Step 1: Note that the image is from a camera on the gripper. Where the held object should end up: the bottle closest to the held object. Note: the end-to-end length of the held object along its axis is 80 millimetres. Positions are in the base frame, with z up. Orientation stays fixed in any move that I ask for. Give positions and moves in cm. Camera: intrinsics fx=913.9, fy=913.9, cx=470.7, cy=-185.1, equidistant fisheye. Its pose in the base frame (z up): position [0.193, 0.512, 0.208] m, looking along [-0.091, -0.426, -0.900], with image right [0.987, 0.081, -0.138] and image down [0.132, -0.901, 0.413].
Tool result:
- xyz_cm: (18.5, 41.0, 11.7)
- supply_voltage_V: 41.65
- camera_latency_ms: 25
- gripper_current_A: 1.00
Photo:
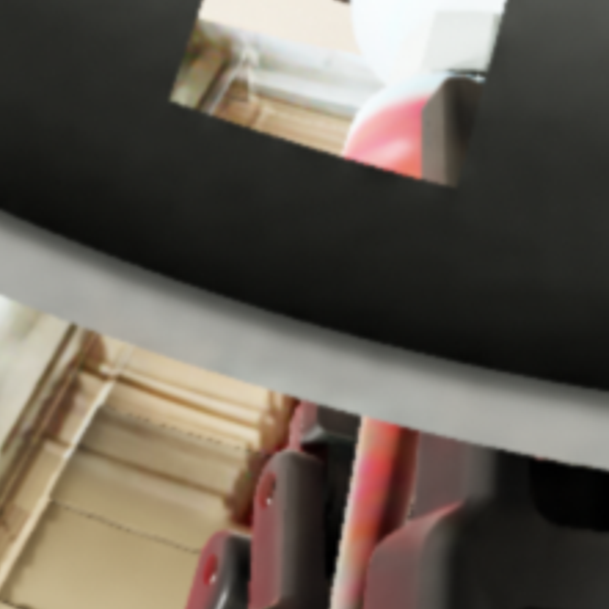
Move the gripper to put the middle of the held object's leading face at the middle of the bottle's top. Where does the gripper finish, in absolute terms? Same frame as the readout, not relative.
(18.6, 40.8, 10.8)
